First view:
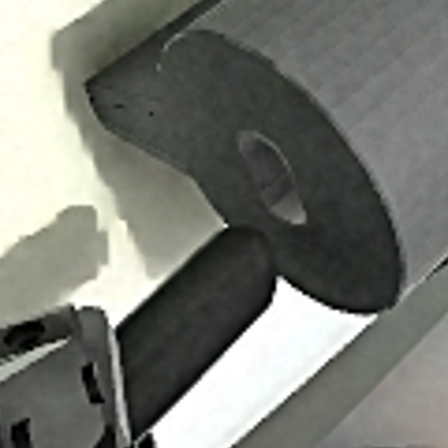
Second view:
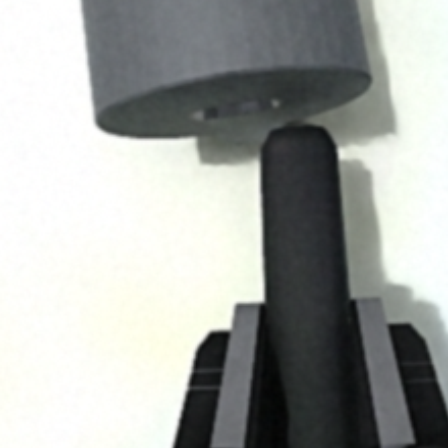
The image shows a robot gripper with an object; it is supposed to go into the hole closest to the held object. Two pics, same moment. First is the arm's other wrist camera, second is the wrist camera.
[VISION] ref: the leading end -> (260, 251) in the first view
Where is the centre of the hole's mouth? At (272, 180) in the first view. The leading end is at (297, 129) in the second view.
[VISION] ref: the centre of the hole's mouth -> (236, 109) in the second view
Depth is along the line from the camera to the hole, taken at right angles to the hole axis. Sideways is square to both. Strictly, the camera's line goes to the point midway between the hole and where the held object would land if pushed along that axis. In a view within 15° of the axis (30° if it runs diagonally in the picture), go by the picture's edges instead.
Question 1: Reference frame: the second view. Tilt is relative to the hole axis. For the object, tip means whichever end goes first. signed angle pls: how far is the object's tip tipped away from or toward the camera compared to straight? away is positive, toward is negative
+15°
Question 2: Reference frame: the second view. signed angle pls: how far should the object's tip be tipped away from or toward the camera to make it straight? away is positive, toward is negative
-15°
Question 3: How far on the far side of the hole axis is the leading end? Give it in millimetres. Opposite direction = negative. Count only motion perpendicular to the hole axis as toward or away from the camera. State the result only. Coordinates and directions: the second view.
+2
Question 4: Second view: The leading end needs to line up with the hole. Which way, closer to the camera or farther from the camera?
closer
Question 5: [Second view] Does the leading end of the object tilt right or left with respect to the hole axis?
right
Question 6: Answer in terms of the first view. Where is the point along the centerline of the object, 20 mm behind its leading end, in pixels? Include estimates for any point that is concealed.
(194, 318)
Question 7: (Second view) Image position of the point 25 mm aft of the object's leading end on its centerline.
(303, 239)
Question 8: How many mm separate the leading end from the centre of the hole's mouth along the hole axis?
6 mm
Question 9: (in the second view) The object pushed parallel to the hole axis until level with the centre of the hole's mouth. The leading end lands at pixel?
(292, 102)
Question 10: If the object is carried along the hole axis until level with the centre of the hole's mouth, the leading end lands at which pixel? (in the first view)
(285, 231)
